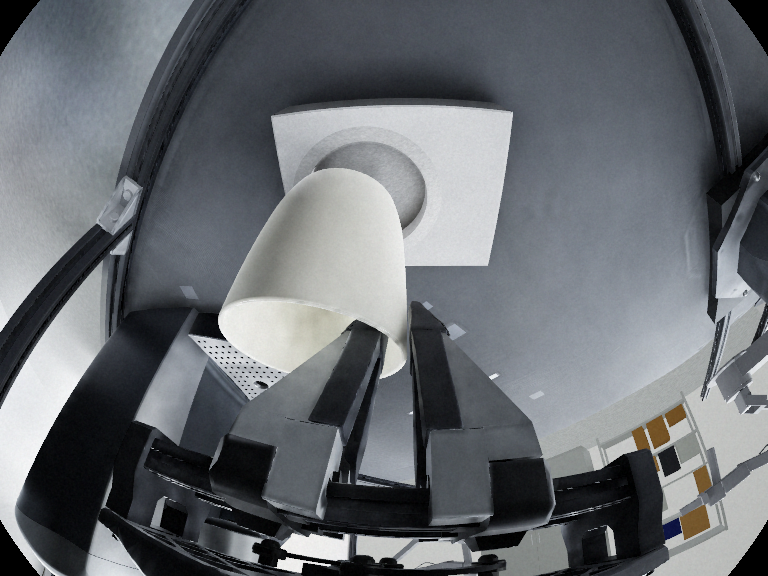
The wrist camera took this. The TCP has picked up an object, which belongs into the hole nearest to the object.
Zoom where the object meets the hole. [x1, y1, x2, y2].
[220, 40, 520, 340]
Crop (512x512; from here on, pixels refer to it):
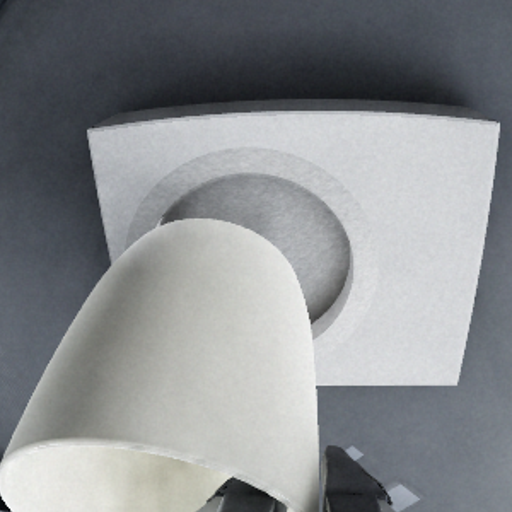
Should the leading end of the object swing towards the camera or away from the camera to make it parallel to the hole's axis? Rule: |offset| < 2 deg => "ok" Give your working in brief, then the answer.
If it were straight, the object would be seen about 28° from end-on
It's seen about 42° from end-on
Its tail end leans 42 - 28 = 14° away from the camera, so its leading end points towards the camera
So: away
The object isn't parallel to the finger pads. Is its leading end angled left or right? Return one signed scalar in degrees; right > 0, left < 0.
1
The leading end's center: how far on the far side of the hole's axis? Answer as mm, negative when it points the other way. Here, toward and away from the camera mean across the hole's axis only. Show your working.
Leading end at (210, 289), hole at (249, 272)
Gap along the axis ≈ 6.7 mm
Pushed straight in, it lands at (212, 281)
Its miss has a component of 15.8 px away from the camera
Scale that way ≈ 2.58 px/mm
Offset = 15.8 / 2.58 = 6.1 mm
So: 6.1
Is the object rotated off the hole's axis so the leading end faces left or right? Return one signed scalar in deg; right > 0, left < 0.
0
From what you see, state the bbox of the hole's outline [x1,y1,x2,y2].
[147, 173, 353, 357]
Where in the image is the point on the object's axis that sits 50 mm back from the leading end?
(180, 409)
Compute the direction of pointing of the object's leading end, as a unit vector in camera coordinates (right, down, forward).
[0.08, -0.82, 0.57]
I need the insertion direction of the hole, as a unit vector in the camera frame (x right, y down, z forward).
[0.02, -0.67, 0.75]
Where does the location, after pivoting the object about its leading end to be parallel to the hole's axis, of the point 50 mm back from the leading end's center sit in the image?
(186, 378)
